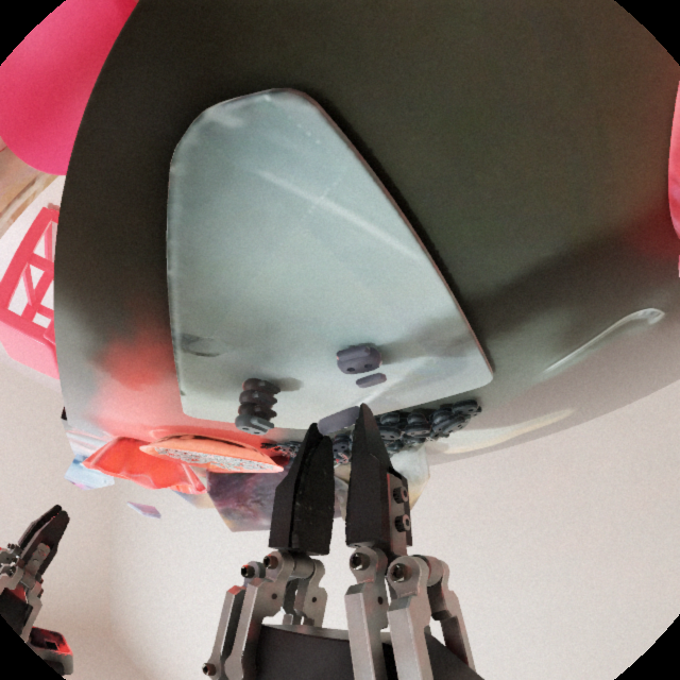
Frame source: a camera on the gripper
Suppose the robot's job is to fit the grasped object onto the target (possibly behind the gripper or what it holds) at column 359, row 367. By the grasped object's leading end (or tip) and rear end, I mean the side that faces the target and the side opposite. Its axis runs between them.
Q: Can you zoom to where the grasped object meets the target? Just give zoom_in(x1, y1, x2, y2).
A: zoom_in(270, 310, 400, 440)
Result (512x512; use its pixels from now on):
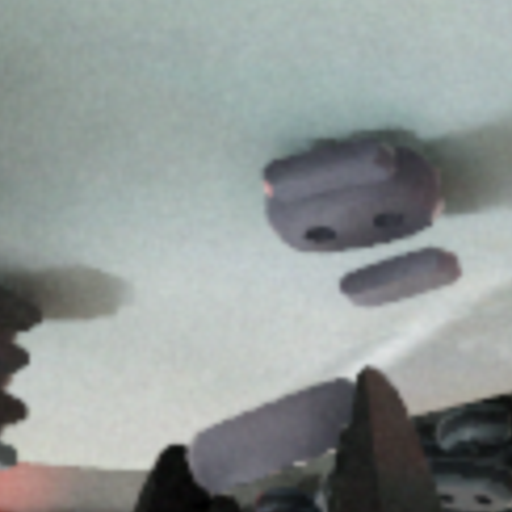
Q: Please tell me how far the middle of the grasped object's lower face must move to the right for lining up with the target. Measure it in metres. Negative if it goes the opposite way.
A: 0.011
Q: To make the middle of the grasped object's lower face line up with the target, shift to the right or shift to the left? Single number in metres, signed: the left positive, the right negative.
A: -0.011
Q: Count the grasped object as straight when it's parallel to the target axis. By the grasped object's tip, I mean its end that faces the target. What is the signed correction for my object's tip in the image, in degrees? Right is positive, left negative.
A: 19.0°
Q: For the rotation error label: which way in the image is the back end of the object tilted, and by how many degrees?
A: Right, 19.0°
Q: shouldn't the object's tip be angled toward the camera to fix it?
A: no
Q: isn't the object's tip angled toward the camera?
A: yes
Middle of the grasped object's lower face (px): [269, 406]
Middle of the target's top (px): [354, 227]
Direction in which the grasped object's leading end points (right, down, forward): [-0.35, -0.89, 0.29]
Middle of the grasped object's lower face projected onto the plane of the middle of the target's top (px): [267, 224]
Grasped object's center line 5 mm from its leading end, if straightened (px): [269, 449]
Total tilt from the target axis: 23.8 degrees
